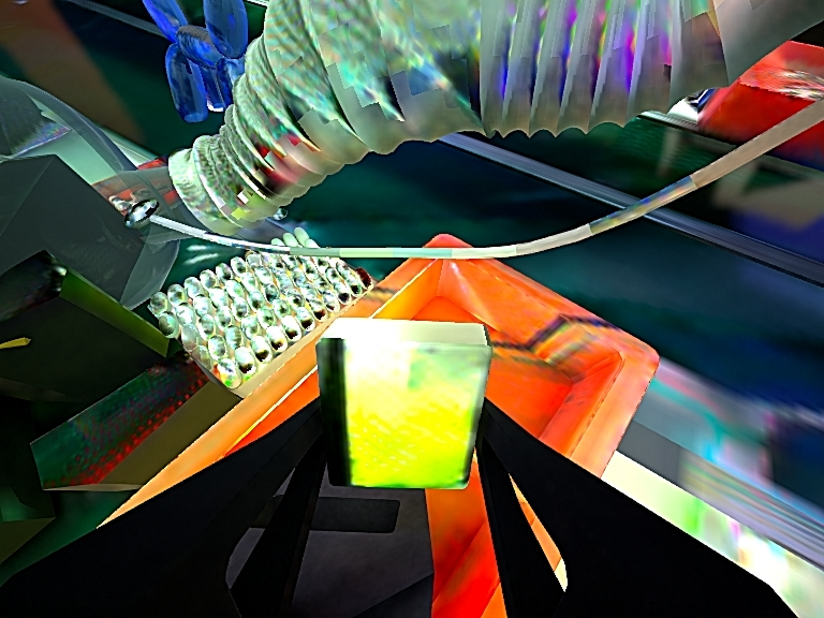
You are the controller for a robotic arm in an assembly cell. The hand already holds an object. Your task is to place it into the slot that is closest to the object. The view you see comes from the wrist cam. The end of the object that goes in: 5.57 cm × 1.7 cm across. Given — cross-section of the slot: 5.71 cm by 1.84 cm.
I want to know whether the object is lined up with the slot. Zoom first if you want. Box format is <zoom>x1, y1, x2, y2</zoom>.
<zoom>90, 148, 560, 618</zoom>
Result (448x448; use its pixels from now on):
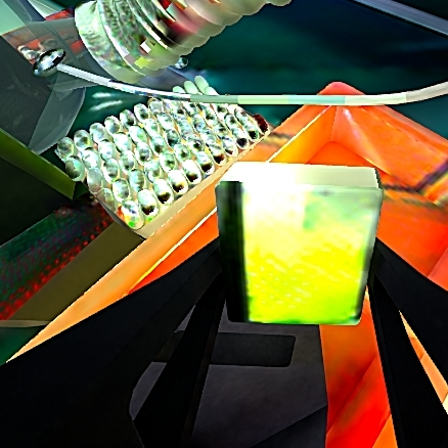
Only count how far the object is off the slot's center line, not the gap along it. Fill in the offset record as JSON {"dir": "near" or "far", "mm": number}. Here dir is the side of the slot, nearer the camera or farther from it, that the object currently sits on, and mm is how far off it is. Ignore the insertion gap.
{"dir": "near", "mm": 3.3}
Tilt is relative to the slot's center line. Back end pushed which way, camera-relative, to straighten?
Away from the camera.
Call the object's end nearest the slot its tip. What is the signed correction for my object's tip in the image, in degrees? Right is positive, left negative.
-3°
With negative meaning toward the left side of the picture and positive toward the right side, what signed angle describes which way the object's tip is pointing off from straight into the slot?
+3°
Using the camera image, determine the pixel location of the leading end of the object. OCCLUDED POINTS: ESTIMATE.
(297, 306)
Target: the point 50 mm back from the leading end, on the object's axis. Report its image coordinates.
(303, 208)
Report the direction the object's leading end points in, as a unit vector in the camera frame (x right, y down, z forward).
[-0.06, 0.91, 0.40]
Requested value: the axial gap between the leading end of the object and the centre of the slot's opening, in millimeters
20.1 mm
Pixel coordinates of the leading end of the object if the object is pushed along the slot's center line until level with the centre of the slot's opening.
(294, 352)
